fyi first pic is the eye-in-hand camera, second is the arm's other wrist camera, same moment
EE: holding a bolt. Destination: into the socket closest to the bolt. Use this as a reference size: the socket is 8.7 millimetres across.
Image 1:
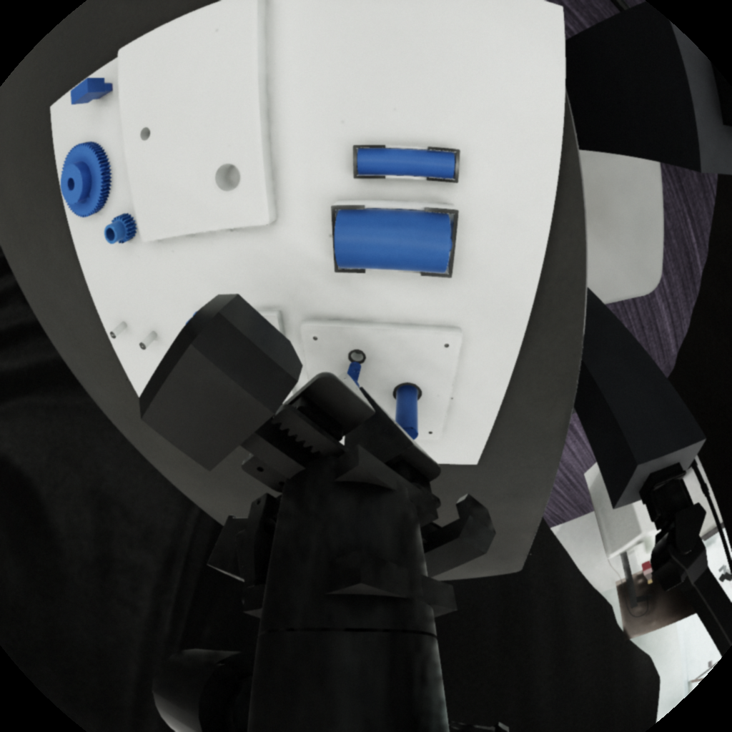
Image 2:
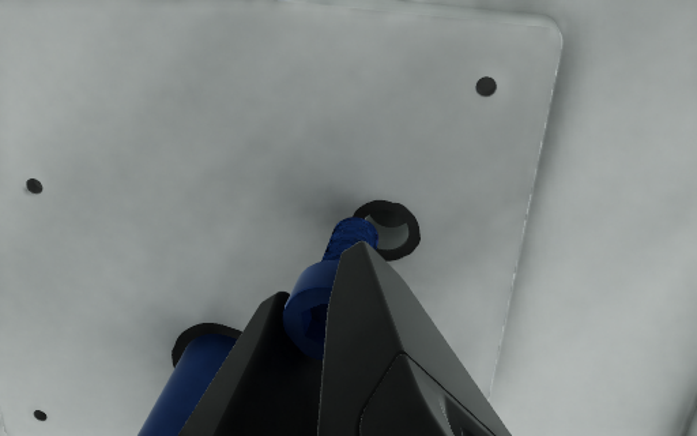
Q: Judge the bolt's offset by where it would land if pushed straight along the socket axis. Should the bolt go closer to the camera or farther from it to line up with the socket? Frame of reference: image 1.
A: Closer
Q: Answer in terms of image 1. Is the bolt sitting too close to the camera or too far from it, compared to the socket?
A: Too far
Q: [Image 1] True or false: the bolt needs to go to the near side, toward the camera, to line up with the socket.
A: True
